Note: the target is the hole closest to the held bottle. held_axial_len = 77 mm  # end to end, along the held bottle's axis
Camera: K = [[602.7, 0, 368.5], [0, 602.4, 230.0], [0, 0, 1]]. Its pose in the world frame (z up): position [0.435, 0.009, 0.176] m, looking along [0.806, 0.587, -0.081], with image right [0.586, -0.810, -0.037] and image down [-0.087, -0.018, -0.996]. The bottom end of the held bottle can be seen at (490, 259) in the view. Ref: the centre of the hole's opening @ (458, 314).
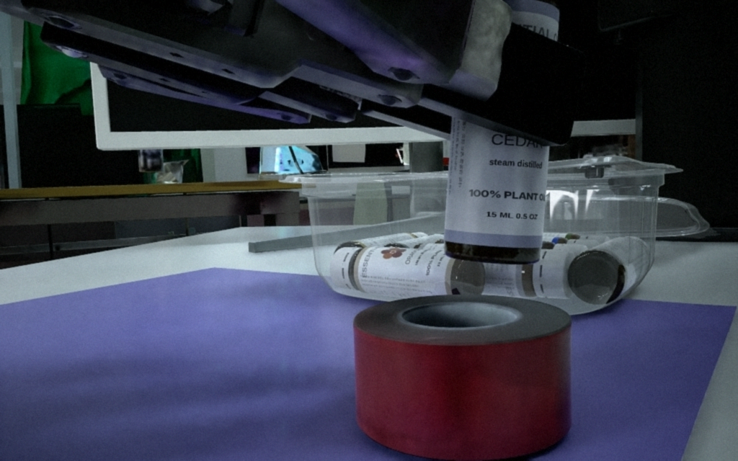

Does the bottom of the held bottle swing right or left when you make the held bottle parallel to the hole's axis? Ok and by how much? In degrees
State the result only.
Right, 5°
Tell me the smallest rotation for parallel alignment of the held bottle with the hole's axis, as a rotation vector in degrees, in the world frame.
[-4, -4, 0]
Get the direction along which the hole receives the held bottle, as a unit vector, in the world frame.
[0.00, 0.00, -1.00]
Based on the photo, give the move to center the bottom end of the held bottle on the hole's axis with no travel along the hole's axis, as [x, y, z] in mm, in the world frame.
[-8.1, 4.9, 0.0]
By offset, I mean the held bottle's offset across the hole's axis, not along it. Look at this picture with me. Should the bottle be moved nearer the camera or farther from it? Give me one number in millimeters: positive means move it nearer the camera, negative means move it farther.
+5.1 mm
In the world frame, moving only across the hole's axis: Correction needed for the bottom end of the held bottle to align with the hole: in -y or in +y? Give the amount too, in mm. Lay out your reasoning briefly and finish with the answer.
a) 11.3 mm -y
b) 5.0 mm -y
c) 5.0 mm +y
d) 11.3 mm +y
Move right ≈ -8.0 mm, along [0.44, -0.90, 0.00]
Move away from the camera ≈ -5.1 mm, along [0.90, 0.44, 0.00]
y: -8.0 × -0.9 + -5.1 × 0.44 = 5.0 mm
So: c
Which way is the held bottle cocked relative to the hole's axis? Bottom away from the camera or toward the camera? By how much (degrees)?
Toward, 2°
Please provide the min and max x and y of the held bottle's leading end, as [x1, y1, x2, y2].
[443, 254, 539, 265]
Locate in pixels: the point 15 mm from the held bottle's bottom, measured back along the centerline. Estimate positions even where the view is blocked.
(495, 198)
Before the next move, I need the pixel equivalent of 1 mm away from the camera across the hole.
0.9
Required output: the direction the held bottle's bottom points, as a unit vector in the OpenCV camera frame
[-0.06, 1.00, 0.05]
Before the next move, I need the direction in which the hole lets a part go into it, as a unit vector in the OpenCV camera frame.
[0.04, 1.00, 0.08]
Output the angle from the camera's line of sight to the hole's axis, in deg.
77°
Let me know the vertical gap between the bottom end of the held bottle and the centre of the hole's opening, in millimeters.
12.6 mm
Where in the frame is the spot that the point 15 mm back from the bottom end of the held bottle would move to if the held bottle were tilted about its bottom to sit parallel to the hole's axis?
(489, 198)
